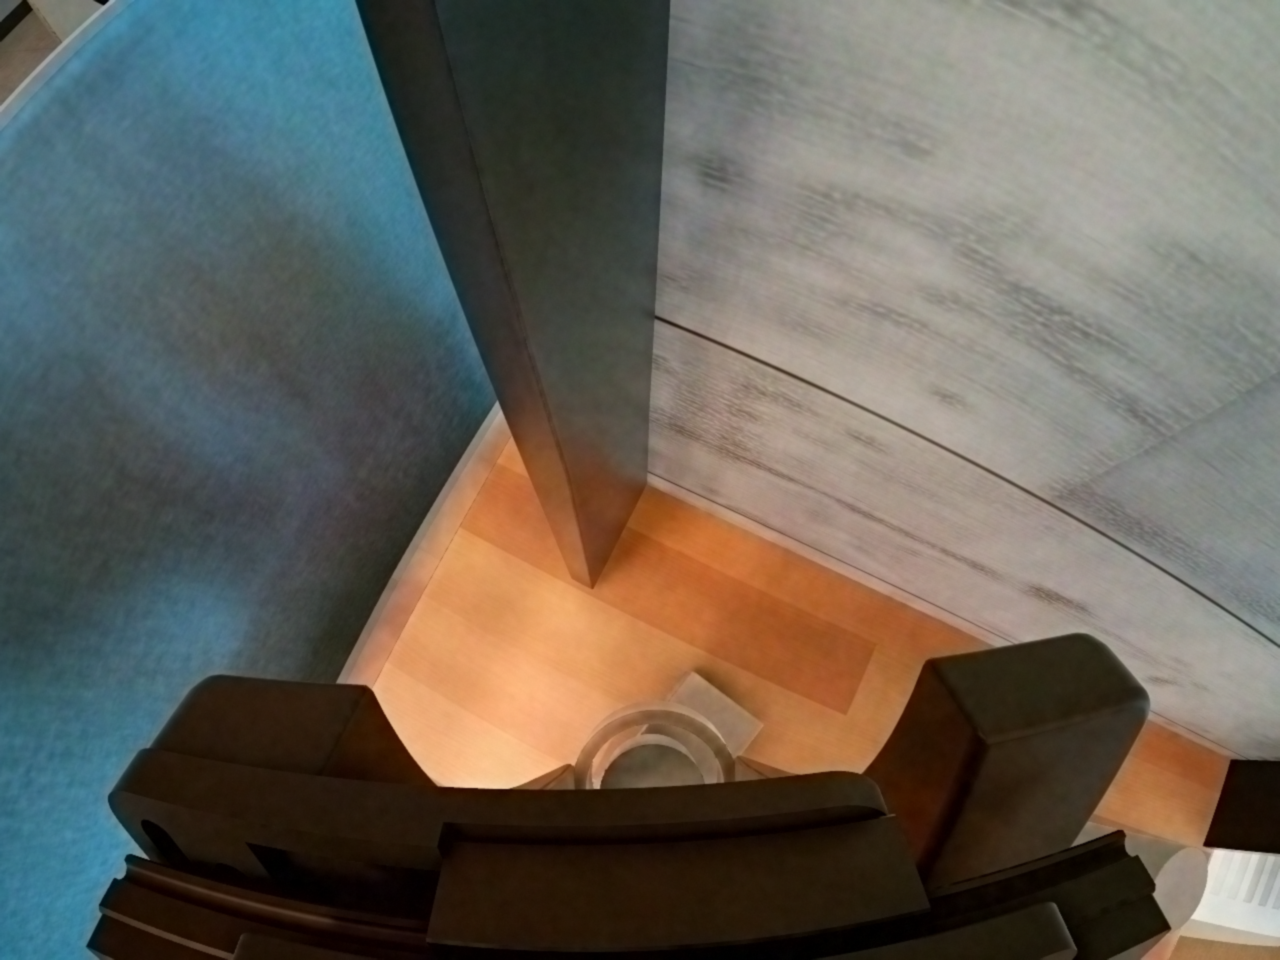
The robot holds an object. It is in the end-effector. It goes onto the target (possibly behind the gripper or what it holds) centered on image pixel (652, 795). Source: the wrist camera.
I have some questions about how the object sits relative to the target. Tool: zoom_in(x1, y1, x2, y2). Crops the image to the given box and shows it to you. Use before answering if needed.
zoom_in(470, 620, 770, 920)
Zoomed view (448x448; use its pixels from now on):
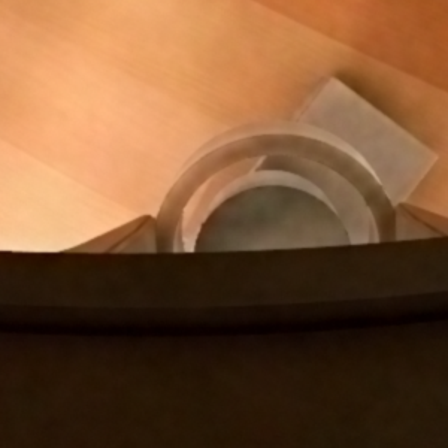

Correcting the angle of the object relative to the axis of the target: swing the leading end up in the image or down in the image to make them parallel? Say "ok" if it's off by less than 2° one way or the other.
down

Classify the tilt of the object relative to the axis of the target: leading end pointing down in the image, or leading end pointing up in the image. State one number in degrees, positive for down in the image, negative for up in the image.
-6

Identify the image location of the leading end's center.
x=275, y=229

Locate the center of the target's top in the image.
x=272, y=261

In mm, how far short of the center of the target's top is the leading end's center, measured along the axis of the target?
Can't tell exactly when looking along the axis: about 0 to 10 mm. A look from the side would help.

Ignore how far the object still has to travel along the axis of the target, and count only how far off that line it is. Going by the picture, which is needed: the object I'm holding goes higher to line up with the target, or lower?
lower

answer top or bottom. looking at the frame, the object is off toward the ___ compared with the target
top

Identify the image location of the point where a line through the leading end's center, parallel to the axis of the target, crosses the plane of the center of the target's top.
x=275, y=226

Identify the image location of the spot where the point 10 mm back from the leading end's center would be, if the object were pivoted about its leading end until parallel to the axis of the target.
x=276, y=239
